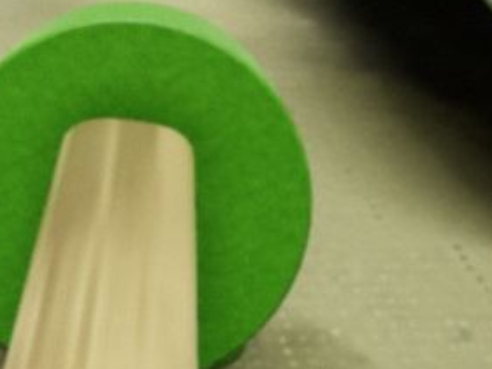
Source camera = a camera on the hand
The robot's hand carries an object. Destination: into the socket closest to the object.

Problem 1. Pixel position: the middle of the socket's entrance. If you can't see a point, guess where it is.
(119, 216)
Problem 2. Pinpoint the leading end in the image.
(125, 166)
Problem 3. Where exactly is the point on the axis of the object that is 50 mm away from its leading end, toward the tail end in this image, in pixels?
(107, 312)
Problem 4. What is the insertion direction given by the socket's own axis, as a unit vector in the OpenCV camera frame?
[0.10, -0.41, 0.91]
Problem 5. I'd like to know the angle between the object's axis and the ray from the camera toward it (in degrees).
21 degrees
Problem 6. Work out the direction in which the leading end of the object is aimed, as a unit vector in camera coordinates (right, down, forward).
[0.11, -0.54, 0.83]
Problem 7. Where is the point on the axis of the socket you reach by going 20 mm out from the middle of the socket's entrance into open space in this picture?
(115, 250)
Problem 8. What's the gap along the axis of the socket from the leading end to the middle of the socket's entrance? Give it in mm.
4.5 mm
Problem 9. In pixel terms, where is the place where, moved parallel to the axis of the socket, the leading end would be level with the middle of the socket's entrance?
(126, 160)
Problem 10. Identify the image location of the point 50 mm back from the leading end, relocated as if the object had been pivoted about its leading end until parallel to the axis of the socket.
(113, 256)
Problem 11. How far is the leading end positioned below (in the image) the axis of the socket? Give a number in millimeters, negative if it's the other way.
-9.6
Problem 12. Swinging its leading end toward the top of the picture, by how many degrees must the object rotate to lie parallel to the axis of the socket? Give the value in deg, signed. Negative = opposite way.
-9
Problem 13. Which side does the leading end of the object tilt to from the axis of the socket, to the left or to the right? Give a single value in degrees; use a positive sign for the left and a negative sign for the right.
-1
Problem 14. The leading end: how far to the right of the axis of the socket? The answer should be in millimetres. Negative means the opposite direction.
+0.8
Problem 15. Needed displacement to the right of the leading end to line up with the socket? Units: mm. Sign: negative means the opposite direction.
-0.8
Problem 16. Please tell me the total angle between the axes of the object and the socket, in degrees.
9 degrees
